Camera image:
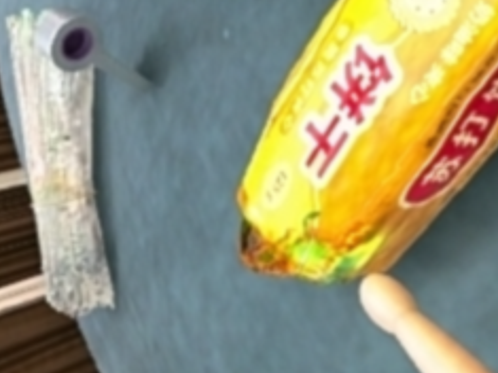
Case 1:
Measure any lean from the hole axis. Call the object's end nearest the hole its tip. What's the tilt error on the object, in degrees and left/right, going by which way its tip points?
11° right

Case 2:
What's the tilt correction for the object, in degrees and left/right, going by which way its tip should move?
11° left

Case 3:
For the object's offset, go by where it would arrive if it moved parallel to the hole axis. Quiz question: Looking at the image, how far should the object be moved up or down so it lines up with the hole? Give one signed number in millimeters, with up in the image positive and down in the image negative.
+5 mm

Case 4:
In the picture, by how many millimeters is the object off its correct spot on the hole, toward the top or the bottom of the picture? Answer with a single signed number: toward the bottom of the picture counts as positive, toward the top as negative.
+5 mm

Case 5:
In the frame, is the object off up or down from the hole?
down

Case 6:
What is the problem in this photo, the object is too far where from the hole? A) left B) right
A

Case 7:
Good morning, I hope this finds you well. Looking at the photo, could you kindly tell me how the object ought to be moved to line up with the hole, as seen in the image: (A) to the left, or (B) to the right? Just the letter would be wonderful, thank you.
B

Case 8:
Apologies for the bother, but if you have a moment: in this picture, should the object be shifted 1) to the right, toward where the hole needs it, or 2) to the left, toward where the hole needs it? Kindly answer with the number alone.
1
